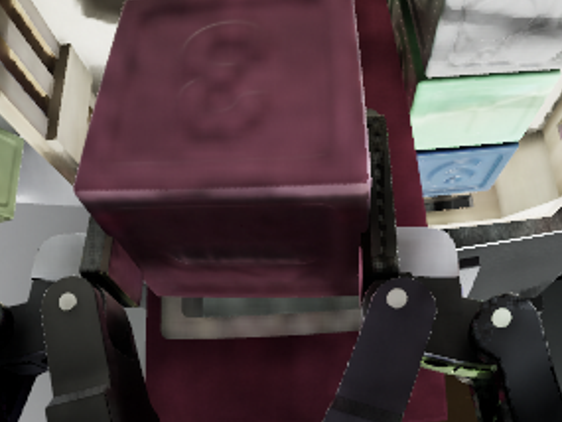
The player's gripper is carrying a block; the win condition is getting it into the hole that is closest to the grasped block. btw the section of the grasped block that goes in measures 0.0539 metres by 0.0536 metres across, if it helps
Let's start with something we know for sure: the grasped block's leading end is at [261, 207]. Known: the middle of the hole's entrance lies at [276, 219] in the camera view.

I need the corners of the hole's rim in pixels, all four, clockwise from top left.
[184, 140], [360, 127], [380, 306], [181, 317]
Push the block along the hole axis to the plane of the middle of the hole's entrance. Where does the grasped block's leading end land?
[265, 221]
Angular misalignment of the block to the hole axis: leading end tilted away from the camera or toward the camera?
toward
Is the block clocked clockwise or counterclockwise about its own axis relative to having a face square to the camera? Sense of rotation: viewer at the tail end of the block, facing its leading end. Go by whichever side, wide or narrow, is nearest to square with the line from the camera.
clockwise
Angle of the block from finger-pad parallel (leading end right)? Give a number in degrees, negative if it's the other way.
0
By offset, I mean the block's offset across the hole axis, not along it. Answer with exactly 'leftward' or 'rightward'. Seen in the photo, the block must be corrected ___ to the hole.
rightward
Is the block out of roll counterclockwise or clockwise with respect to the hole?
clockwise
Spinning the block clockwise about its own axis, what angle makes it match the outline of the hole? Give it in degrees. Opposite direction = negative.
-3
